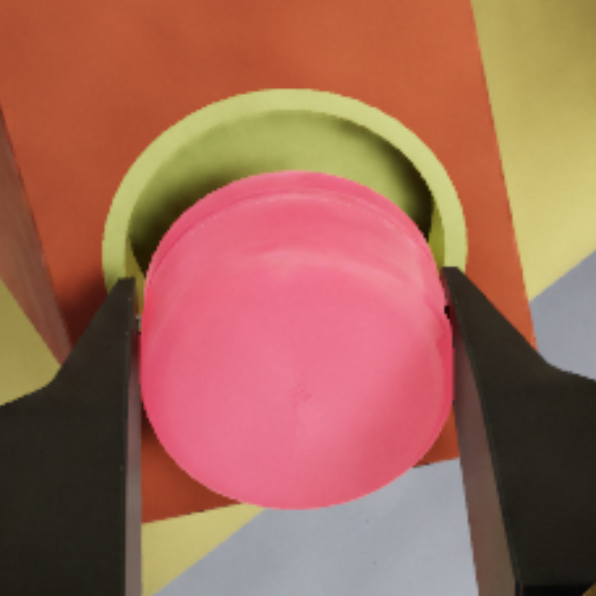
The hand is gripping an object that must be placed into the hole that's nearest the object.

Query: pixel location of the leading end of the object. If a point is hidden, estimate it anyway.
[291, 297]

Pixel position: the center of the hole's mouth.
[285, 256]

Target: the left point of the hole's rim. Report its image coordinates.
[125, 275]

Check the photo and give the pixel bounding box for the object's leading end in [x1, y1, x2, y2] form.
[144, 169, 438, 417]

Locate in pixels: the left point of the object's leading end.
[145, 313]

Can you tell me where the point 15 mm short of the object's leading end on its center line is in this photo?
[299, 378]

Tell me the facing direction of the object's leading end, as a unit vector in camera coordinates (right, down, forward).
[-0.03, -0.46, 0.89]

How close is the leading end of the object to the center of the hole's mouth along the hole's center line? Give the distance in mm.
5.3 mm

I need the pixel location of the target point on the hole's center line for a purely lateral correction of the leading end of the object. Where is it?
[287, 279]

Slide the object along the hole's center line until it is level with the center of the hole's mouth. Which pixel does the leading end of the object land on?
[288, 274]

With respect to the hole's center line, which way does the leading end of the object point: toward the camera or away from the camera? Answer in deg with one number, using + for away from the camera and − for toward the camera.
-4

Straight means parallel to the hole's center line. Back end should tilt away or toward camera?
toward

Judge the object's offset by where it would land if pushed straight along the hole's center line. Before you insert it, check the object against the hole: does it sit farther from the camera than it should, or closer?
Farther

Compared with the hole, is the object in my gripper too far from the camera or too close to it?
It's too far from the camera.
